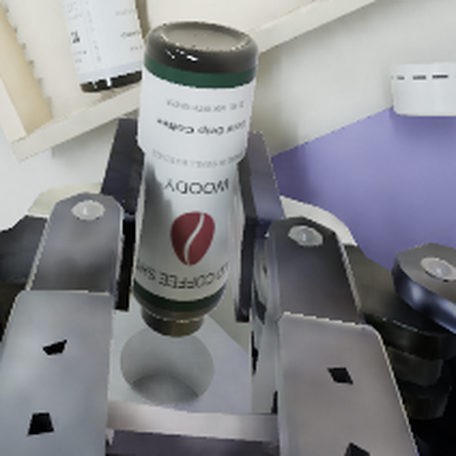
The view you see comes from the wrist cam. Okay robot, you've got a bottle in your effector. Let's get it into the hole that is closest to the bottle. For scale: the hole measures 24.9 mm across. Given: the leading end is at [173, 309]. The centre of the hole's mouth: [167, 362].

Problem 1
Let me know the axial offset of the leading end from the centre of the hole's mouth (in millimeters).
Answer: 22.2 mm

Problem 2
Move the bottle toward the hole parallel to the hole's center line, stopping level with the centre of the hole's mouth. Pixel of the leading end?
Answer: [164, 383]

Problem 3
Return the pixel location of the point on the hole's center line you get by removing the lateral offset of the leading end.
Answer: [175, 291]

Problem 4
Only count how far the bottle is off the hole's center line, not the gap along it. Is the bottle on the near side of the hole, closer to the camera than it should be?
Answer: Yes

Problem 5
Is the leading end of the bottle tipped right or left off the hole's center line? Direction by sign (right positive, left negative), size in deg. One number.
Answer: 0

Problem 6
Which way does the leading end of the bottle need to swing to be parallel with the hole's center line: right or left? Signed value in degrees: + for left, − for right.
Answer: 0

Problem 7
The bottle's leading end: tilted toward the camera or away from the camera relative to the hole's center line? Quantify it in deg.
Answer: away, 2°

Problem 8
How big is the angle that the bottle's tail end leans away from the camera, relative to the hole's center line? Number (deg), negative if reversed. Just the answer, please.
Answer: -2
